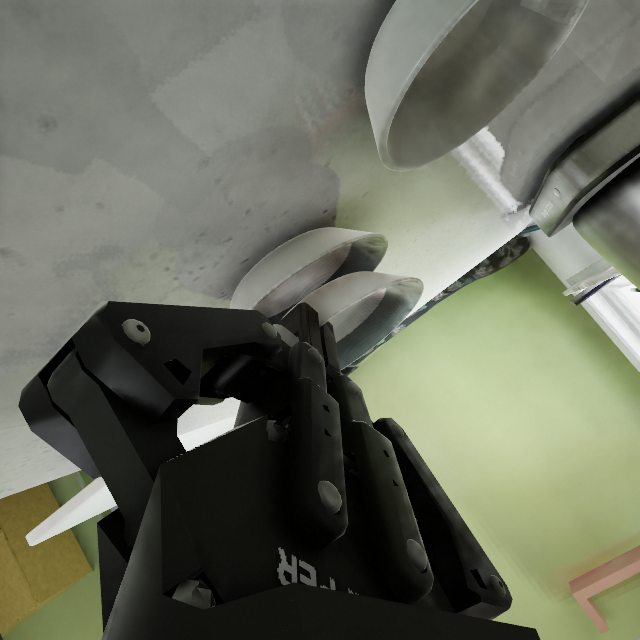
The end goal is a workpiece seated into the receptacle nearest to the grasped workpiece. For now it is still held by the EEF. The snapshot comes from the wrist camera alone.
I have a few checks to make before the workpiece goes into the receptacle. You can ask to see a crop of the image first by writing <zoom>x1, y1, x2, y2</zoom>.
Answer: <zoom>140, 130, 450, 440</zoom>
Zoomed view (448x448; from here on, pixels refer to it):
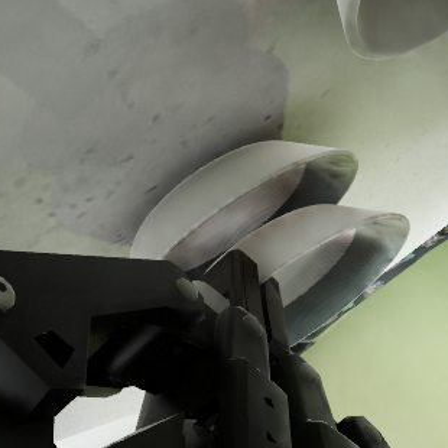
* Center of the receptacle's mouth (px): (244, 245)
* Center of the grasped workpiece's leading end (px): (259, 261)
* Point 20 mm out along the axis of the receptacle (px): (280, 296)
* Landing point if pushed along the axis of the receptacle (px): (249, 246)
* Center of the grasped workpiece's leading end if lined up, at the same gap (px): (255, 260)
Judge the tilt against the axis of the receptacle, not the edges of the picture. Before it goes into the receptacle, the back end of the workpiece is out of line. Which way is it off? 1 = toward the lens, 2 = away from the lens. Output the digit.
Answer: 1
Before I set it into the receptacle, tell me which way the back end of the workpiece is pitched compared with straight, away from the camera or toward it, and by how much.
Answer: Toward the camera by 6°
